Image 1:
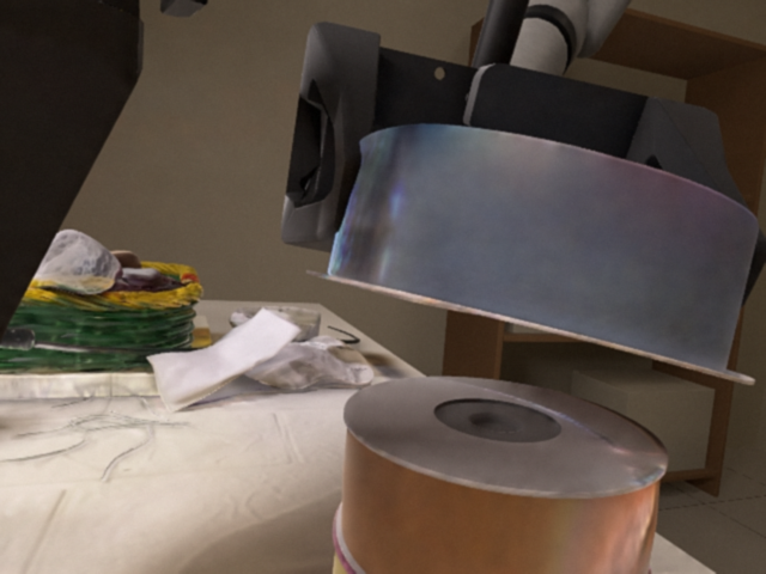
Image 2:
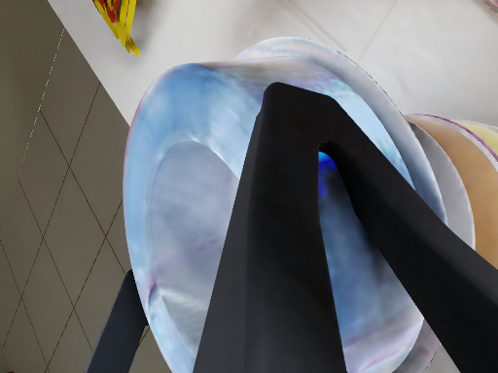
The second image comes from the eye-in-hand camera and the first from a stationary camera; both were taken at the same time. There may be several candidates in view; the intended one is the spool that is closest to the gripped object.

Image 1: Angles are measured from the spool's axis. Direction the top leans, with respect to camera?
Away from the camera.

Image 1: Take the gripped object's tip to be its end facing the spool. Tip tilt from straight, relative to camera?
7° toward the camera.

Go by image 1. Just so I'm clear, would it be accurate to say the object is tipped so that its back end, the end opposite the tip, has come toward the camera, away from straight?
No

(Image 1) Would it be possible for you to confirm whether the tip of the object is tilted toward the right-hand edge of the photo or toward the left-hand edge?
It is tilted toward the left-hand edge.

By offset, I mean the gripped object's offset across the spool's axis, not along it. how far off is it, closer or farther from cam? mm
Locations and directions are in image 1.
closer, 3.8 mm
